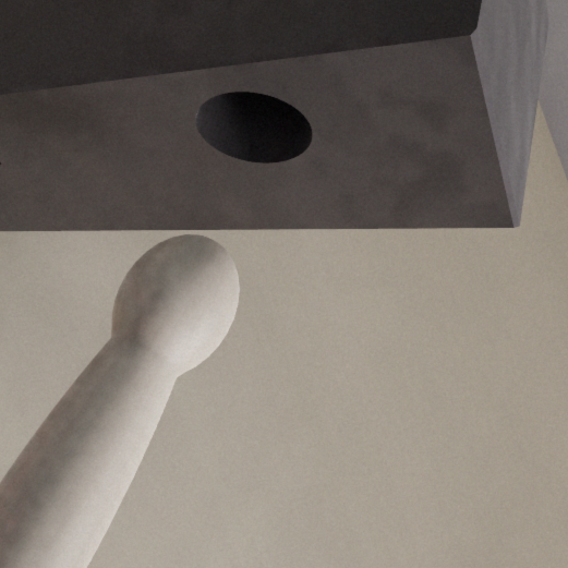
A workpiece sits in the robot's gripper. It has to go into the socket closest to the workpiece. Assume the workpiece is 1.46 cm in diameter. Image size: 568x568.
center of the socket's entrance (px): (252,129)
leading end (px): (212,243)
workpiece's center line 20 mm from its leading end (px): (134,372)
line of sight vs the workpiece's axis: 67 deg
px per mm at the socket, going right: 7.7
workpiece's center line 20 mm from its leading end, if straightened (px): (173,384)
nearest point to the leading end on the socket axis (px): (222,236)
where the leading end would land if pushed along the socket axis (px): (242,138)
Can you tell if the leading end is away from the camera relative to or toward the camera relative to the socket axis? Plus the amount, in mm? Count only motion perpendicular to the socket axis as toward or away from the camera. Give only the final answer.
2.5 mm away
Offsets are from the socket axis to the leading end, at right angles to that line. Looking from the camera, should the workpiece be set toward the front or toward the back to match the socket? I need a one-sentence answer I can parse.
It should be set toward the front.
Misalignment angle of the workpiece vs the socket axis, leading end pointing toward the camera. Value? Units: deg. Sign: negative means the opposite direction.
4
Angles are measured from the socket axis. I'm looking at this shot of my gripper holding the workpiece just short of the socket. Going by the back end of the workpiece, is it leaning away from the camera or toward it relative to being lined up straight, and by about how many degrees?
Away from the camera, 4°
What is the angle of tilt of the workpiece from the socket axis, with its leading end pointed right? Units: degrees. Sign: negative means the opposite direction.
14
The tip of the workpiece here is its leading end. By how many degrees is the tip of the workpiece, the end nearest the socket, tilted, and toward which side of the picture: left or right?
14° to the right
